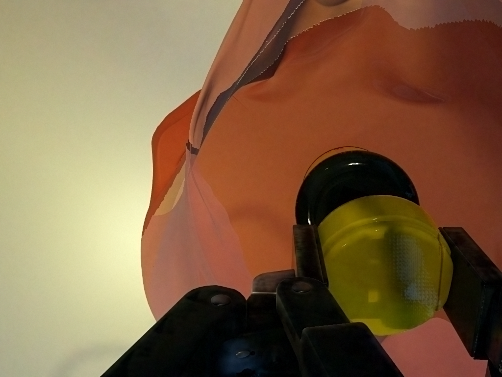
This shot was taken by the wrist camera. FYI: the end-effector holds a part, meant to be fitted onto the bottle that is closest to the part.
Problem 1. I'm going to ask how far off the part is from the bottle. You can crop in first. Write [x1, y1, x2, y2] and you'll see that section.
[240, 150, 450, 360]
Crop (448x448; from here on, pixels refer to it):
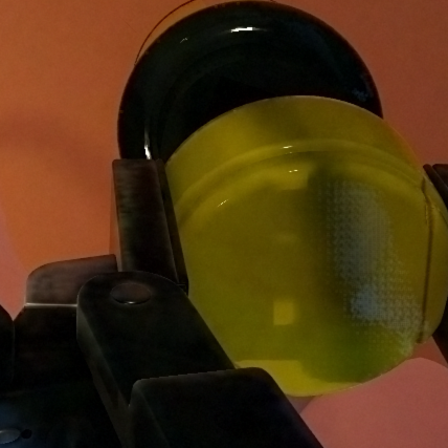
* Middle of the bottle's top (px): [259, 156]
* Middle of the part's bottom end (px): [286, 215]
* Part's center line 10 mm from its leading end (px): [299, 257]
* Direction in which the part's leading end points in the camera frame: [0.02, -0.48, 0.88]
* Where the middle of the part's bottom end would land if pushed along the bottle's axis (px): [271, 182]
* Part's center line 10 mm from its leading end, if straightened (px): [293, 230]
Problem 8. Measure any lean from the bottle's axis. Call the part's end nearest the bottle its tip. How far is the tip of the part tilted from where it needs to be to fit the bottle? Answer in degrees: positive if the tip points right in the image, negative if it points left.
-6°
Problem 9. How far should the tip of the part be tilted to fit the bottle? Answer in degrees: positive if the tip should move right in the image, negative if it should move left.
+6°
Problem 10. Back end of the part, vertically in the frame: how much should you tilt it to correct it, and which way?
23°, up
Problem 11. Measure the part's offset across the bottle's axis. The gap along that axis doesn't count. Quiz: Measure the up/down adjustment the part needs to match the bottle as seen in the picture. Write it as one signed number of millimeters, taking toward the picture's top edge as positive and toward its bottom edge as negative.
+4.4 mm
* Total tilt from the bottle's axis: 24°
